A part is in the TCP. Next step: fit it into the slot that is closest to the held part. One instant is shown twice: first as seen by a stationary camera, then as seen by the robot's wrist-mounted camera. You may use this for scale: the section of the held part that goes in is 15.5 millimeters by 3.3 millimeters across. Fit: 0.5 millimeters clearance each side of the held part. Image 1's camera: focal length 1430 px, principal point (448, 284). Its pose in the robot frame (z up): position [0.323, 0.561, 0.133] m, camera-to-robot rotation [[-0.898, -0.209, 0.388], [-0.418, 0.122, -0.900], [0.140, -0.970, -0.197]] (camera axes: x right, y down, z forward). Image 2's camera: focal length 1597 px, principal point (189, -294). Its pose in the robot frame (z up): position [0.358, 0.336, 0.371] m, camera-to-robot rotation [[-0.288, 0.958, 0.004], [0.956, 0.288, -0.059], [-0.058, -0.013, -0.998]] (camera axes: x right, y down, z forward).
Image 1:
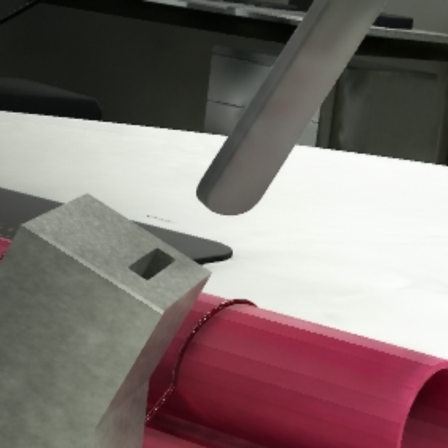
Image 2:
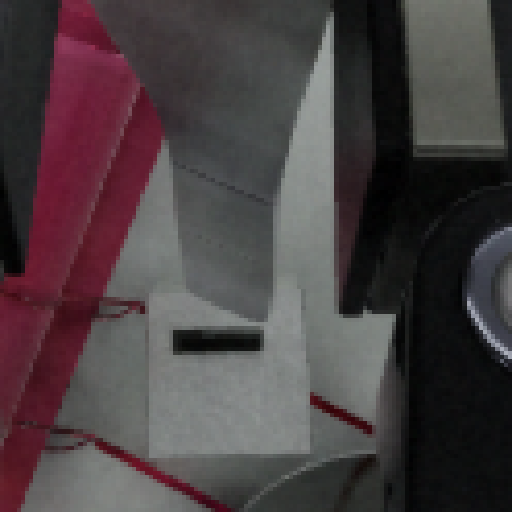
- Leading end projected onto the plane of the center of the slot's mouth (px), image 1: (175, 283)
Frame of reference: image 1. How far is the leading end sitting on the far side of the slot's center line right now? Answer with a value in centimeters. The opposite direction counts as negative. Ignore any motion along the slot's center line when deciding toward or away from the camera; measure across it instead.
-0.29
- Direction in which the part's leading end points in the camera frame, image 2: [0.03, 0.46, 0.89]
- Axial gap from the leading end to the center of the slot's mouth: 1.55 cm
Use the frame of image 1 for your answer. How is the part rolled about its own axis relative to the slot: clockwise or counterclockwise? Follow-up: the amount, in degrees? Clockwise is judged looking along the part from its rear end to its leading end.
Clockwise, 24.6 degrees
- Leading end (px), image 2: (228, 300)
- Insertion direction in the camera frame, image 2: [0.02, 0.42, 0.91]
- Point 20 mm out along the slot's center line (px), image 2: (217, 332)
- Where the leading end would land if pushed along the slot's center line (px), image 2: (228, 308)
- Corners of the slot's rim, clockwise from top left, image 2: (172, 329), (262, 326), (263, 351), (172, 354)
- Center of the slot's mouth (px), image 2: (217, 340)
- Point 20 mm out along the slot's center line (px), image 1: (207, 168)
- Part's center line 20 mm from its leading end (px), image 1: (280, 113)
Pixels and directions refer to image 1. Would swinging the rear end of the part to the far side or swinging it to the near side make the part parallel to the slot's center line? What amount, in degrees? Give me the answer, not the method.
Near side, 0.4 degrees
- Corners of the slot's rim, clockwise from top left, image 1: (126, 267), (157, 247), (176, 259), (147, 280)
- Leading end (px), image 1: (218, 209)
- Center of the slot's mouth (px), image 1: (152, 263)
